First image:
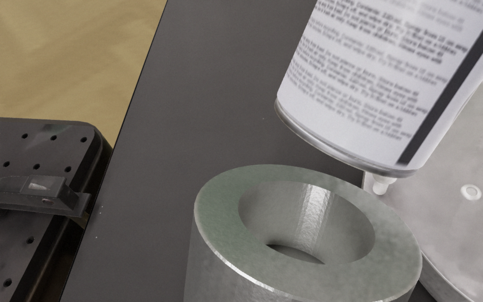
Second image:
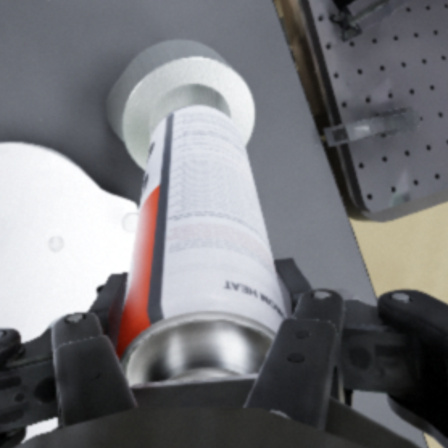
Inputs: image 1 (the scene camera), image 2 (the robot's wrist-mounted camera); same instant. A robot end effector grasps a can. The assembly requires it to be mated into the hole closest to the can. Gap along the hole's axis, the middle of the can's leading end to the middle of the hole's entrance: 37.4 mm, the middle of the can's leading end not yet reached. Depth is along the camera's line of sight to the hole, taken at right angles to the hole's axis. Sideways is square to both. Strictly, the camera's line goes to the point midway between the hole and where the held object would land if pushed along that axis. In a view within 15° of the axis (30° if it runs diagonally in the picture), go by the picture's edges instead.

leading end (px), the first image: (343, 133)
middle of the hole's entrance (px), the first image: (305, 215)
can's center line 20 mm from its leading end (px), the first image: (372, 80)
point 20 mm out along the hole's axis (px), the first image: (317, 171)
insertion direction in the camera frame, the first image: [-0.15, 0.90, 0.41]
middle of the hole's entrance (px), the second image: (190, 123)
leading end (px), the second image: (196, 146)
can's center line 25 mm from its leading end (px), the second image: (197, 169)
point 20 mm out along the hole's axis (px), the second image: (198, 136)
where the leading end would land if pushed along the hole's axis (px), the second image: (183, 119)
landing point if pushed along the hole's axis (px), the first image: (317, 222)
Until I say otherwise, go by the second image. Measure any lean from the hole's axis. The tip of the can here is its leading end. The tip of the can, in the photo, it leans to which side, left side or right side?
right
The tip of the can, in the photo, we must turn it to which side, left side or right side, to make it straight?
left
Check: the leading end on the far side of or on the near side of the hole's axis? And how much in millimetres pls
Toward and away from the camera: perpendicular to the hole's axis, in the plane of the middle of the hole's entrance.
4.6 mm to the near side
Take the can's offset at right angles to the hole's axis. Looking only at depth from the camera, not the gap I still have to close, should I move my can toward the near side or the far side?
Toward the far side.
